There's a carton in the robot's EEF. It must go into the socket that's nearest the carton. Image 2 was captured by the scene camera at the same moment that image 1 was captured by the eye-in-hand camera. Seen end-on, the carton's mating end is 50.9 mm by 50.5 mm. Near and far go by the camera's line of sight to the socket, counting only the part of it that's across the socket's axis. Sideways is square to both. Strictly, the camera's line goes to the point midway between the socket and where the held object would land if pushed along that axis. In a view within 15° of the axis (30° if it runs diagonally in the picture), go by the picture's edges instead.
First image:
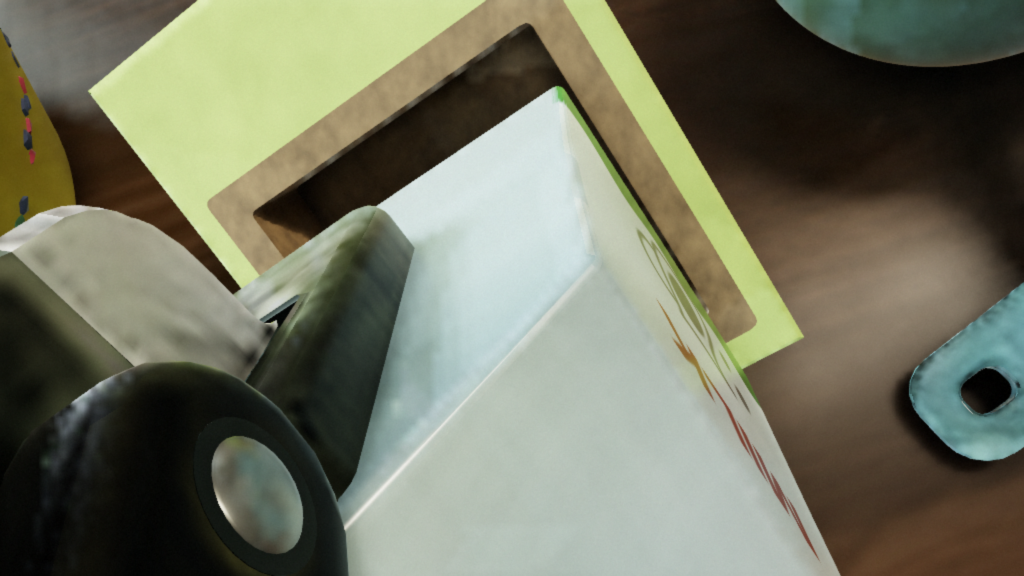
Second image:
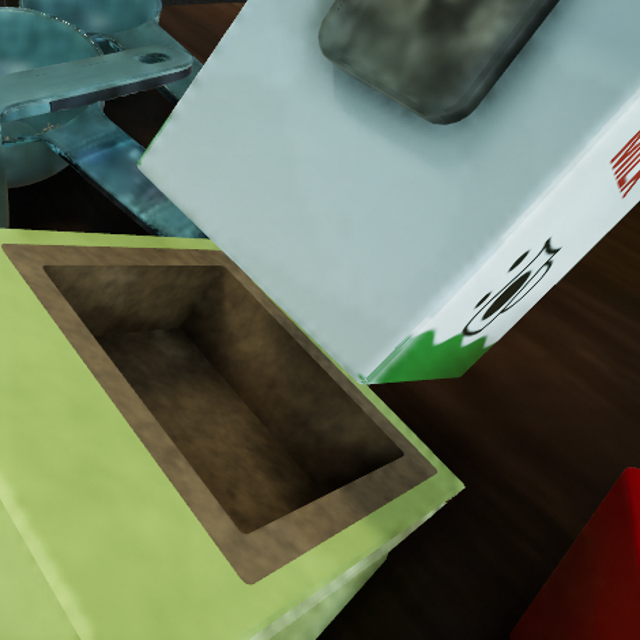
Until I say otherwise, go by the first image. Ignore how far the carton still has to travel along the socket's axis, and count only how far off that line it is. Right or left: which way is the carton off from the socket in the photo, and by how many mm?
Right, 7.3 mm
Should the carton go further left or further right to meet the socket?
left
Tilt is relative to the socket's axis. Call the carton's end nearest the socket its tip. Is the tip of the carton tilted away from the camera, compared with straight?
No
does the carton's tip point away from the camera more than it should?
no
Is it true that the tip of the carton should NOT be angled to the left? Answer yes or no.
yes
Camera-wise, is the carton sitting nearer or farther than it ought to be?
farther
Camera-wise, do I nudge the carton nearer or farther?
nearer
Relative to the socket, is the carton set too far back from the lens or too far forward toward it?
Too far back from the lens, 2.3 mm.
